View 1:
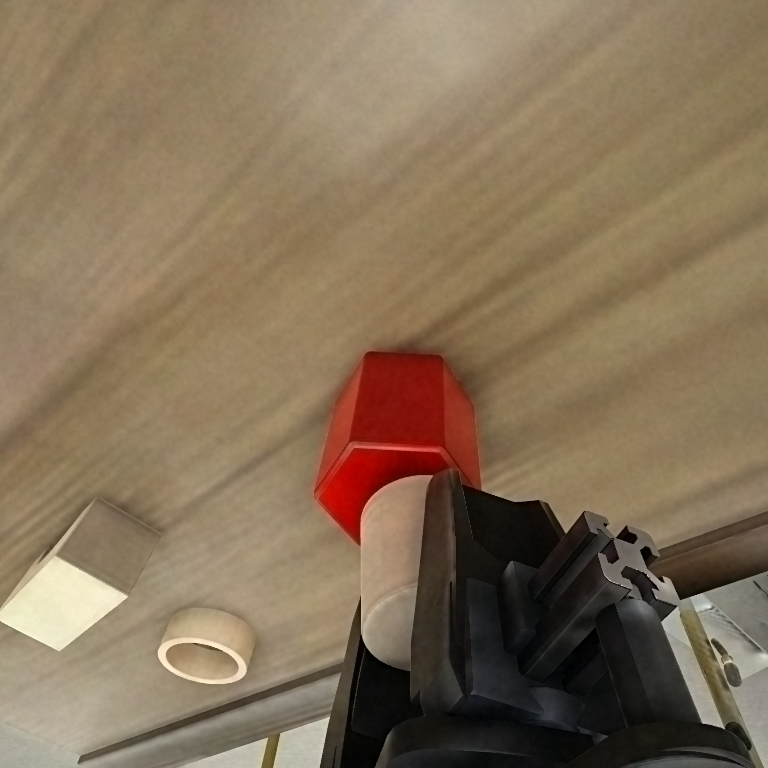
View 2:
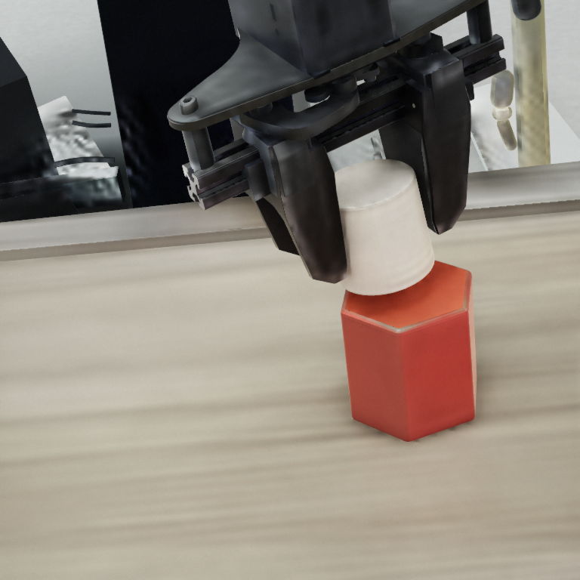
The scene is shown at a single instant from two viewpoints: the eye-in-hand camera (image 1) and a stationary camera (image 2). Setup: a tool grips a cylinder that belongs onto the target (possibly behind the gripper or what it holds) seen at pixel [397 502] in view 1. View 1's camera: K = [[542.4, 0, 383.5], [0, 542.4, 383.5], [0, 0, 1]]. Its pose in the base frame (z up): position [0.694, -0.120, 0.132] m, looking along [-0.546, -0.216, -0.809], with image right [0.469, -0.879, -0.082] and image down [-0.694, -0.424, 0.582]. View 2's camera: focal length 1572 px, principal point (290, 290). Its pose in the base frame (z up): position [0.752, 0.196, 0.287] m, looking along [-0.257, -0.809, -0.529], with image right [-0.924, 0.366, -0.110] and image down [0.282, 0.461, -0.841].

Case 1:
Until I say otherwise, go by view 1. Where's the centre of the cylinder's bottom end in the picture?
(421, 518)
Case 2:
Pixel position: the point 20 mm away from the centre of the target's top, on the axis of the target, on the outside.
(391, 572)
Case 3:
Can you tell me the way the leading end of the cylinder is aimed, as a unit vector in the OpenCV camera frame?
[-0.04, -0.53, 0.85]
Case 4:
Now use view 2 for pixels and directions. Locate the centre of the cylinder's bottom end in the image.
(386, 269)
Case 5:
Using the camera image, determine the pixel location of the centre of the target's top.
(406, 289)
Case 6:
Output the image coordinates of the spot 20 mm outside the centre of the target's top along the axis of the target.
(401, 230)
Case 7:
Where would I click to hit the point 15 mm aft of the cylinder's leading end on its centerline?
(375, 226)
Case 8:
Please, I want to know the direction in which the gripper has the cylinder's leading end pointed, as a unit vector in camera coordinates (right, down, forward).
[0.24, 0.84, 0.49]
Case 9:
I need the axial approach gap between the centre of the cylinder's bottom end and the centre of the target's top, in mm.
5.4
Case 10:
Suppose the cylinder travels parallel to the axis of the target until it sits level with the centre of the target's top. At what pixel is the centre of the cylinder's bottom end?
(388, 285)
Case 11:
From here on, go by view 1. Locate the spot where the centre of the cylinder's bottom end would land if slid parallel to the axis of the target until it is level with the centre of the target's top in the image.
(421, 501)
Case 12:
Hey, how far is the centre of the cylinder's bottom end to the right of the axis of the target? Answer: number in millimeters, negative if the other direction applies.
6.0
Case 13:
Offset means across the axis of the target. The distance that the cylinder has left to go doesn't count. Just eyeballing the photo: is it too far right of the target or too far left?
It's too far right.
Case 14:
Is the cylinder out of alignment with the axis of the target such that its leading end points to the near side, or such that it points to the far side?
far side
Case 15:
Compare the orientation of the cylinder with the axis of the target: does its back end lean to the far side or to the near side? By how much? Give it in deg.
4° to the near side
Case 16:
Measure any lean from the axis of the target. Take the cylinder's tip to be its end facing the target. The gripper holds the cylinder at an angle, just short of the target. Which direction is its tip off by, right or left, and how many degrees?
Left, 7 degrees
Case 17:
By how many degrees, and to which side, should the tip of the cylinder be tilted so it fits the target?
7° to the right
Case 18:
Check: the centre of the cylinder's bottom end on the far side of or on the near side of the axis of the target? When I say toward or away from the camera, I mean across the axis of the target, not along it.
near side
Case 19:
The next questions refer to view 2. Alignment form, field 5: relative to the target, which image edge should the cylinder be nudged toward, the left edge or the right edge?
Right edge
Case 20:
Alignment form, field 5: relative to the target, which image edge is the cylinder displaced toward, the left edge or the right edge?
Left edge
